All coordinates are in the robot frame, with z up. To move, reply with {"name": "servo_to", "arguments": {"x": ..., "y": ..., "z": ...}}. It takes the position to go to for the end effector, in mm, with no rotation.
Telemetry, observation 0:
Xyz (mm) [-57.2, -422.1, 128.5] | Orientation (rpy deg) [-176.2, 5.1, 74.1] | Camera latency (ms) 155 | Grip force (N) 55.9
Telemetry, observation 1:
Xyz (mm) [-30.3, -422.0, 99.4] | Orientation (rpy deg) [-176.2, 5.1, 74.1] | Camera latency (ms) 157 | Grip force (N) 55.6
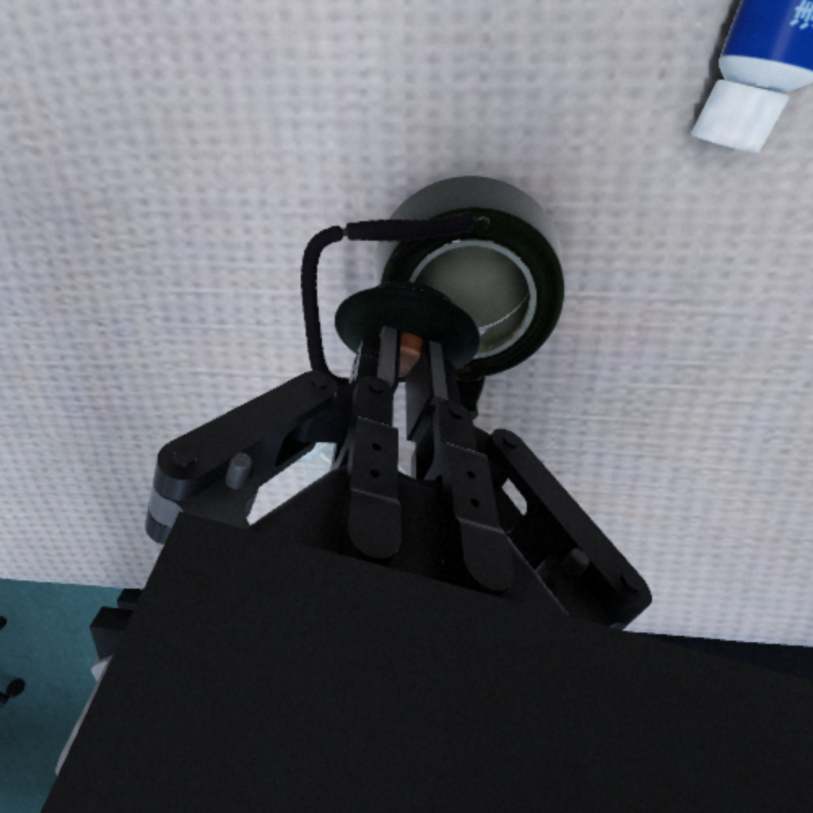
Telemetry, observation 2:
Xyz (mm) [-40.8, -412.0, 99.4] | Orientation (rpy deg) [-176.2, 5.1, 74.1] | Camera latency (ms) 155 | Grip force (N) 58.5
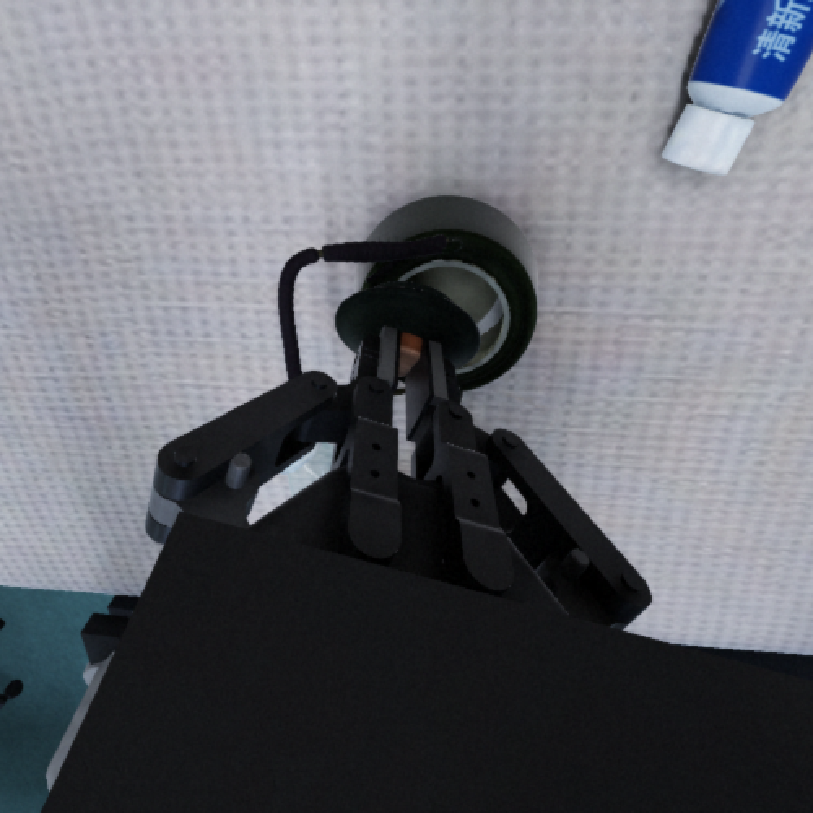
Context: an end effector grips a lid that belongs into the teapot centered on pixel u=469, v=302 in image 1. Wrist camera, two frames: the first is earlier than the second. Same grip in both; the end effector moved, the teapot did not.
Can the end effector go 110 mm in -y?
{"name": "servo_to", "arguments": {"x": -40.8, "y": -522.0, "z": 99.4}}

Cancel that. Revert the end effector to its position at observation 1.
{"name": "servo_to", "arguments": {"x": -30.3, "y": -422.0, "z": 99.4}}

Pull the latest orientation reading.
[-176.2, 5.1, 74.1]
